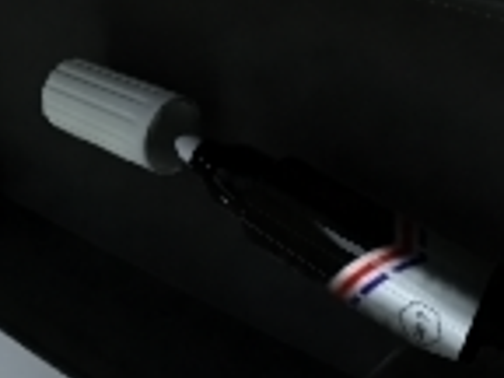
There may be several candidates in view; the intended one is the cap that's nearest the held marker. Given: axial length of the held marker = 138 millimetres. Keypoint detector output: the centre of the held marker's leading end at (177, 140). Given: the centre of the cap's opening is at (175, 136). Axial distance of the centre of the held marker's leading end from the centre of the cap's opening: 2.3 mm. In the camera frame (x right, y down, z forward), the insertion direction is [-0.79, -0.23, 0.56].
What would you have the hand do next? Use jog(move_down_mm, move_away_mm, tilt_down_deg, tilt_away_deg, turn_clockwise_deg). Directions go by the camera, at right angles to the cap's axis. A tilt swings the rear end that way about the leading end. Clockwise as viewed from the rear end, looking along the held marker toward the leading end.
jog(-0.5, 1.7, -8, -4, 0)
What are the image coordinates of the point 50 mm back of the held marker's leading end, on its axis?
(428, 290)
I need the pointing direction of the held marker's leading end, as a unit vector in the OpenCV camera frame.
[-0.77, -0.38, 0.51]
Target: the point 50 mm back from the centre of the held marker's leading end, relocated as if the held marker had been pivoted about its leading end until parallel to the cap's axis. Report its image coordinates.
(439, 243)
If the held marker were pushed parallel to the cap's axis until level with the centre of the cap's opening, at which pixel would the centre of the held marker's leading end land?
(167, 136)
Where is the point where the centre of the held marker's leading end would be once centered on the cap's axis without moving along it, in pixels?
(184, 140)
